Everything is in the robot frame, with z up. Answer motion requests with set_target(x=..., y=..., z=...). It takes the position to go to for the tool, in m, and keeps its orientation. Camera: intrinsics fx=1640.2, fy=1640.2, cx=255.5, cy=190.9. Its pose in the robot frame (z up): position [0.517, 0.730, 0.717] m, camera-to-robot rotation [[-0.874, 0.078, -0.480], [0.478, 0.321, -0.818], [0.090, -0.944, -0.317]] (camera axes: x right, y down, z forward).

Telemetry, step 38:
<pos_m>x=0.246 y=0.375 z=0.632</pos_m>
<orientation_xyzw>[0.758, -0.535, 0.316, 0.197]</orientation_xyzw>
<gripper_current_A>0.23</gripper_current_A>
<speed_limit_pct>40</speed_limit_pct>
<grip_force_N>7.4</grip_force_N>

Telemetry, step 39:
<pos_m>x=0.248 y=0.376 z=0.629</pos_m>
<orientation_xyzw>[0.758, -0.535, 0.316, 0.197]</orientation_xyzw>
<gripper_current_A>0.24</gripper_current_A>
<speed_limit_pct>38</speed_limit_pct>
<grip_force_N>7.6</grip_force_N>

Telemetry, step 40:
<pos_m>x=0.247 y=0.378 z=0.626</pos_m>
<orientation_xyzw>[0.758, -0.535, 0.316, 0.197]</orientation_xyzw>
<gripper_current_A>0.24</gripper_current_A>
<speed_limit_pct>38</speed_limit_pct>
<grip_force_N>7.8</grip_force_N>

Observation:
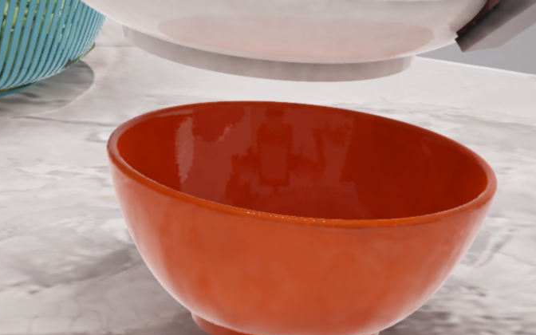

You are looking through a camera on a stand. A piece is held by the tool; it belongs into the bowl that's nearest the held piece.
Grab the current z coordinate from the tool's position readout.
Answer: 0.626 m
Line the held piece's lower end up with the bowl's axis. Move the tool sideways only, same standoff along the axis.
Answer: set_target(x=0.244, y=0.400, z=0.626)
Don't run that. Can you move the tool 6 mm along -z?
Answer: set_target(x=0.247, y=0.378, z=0.620)
